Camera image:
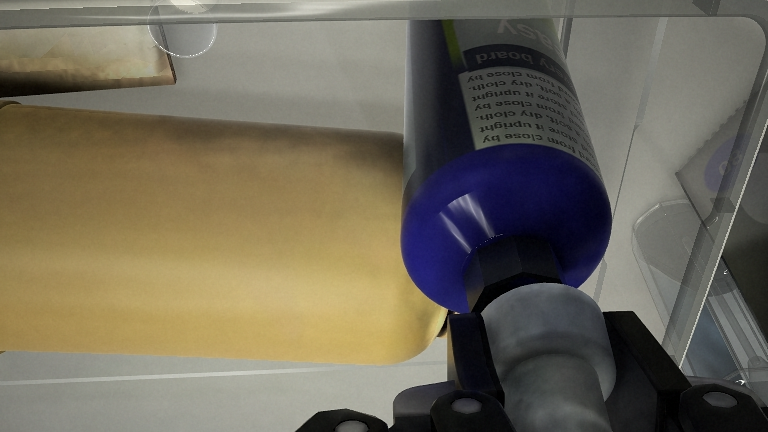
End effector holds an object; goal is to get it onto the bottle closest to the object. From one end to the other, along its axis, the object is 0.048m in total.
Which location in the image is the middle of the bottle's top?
(521, 308)
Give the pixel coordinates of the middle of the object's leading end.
(537, 332)
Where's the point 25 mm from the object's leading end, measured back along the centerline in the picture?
(561, 424)
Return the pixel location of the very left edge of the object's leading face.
(474, 346)
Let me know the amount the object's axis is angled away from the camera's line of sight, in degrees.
45°
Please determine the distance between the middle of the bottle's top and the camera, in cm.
17.8 cm
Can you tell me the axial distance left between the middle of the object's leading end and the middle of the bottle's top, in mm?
7.3 mm
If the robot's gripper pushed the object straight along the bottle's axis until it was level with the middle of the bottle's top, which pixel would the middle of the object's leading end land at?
(531, 306)
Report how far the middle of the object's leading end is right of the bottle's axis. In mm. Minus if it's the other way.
+2.1
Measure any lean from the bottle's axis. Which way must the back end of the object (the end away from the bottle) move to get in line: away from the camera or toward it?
Away from the camera
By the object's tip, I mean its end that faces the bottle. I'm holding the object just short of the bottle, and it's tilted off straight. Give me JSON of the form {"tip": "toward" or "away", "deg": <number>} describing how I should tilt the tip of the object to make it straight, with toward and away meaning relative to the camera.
{"tip": "toward", "deg": 5}
